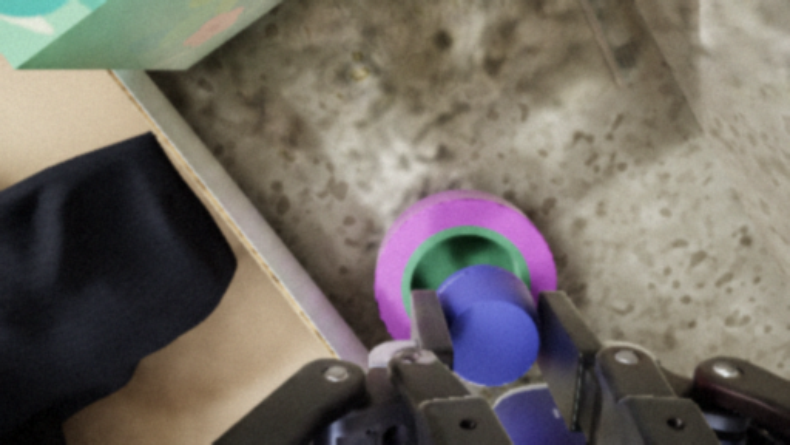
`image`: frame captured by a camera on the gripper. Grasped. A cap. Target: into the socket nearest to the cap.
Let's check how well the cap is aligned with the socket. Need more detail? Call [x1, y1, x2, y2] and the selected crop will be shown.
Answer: [340, 170, 590, 420]
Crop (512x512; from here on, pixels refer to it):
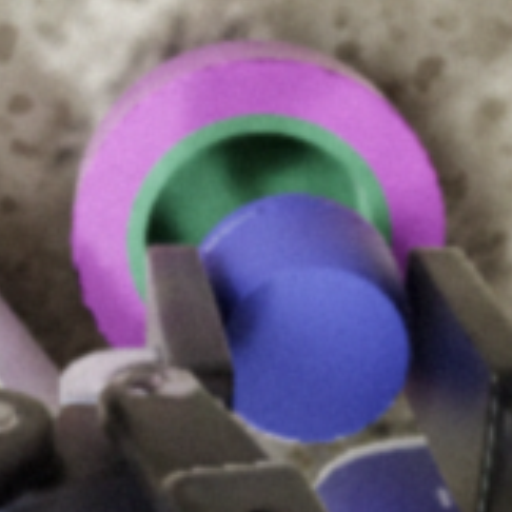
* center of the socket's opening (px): [259, 242]
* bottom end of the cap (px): [291, 292]
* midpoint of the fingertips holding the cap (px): [299, 311]
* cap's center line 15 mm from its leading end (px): [306, 335]
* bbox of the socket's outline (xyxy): [144, 131, 373, 347]
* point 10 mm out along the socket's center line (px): [267, 265]
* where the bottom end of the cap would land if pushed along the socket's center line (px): [280, 262]
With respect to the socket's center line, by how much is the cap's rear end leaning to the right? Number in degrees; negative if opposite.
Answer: 0
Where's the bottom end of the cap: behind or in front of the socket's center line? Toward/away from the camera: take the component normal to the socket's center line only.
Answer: behind
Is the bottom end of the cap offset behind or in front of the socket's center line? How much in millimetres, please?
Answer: behind, 4.4 mm
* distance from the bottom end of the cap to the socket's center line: 4.9 mm
